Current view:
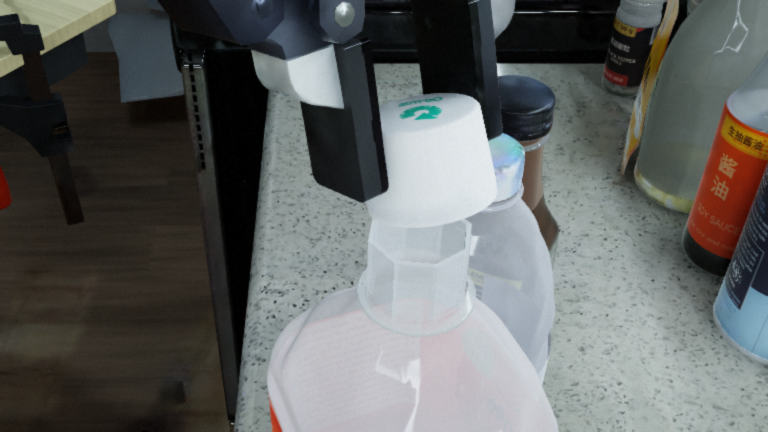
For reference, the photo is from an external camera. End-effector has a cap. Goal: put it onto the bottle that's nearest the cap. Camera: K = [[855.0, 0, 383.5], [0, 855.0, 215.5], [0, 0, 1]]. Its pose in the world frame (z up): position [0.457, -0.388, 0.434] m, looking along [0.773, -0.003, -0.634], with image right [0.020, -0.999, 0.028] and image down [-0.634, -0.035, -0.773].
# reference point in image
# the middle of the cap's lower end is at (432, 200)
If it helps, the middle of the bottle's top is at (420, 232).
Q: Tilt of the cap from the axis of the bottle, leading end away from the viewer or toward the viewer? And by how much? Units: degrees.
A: 14° toward
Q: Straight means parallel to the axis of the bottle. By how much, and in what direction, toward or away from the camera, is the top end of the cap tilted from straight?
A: 14° away from the camera
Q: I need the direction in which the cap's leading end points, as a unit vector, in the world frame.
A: [-0.26, -0.22, -0.94]
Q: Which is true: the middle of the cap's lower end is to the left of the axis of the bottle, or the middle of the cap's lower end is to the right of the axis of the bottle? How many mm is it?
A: 2.3 mm right
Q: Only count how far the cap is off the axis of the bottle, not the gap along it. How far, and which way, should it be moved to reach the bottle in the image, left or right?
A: 2.3 mm left
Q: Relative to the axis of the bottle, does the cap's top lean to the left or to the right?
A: Left
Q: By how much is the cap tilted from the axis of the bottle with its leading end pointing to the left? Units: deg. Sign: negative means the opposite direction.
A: -13
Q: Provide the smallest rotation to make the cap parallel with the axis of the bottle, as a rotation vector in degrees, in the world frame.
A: [13, -15, 0]
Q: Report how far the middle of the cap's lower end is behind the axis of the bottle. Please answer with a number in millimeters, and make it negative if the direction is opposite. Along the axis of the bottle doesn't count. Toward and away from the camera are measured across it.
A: 0.5
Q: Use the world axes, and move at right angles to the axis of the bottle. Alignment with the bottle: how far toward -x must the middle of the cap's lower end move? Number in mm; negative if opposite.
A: 0.4
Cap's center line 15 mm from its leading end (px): (422, 144)
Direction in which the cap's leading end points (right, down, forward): [0.18, 0.90, 0.40]
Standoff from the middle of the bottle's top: 10.4 mm
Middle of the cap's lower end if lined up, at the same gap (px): (423, 200)
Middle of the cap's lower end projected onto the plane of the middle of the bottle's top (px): (429, 231)
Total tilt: 20°
